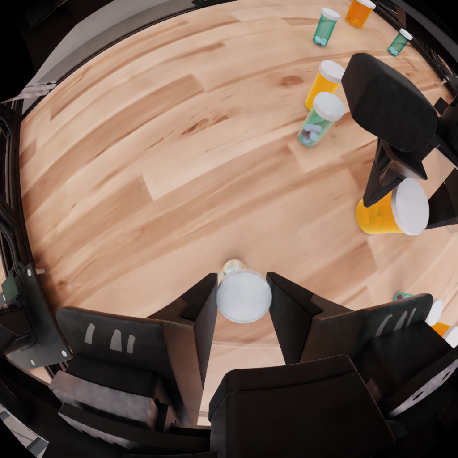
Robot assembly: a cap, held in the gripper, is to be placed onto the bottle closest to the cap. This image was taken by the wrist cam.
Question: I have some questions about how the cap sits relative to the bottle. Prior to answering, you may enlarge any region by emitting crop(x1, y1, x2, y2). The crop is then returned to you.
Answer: crop(190, 240, 290, 340)
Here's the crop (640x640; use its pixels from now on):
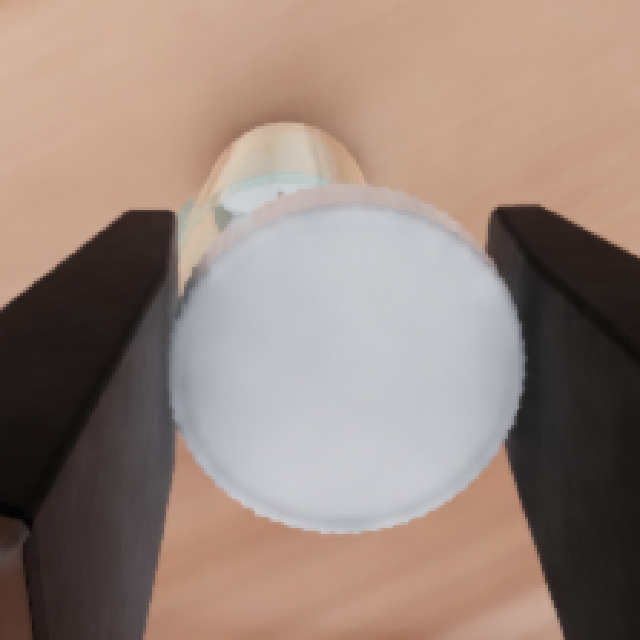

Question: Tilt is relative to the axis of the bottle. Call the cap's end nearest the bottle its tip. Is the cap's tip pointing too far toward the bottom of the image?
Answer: No

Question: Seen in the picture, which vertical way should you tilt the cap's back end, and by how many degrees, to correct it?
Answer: Up, 5°
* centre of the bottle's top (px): (285, 291)
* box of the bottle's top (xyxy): [165, 173, 405, 405]
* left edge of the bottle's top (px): (163, 290)
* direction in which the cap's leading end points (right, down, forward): [0.01, -0.02, 1.00]

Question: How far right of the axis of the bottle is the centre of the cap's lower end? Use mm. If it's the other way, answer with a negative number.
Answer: +4.5

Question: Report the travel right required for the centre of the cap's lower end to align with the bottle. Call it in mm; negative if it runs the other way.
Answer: -4.5
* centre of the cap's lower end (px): (343, 347)
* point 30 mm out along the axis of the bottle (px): (284, 377)
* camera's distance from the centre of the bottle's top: 12.6 cm

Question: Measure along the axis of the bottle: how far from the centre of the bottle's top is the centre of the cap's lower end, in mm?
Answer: Can't tell exactly from nearly end-on: roughly 14 to 28 mm. A look from the side would settle it.
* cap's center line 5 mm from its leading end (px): (346, 369)
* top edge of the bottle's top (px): (285, 172)
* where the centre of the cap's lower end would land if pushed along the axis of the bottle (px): (332, 284)
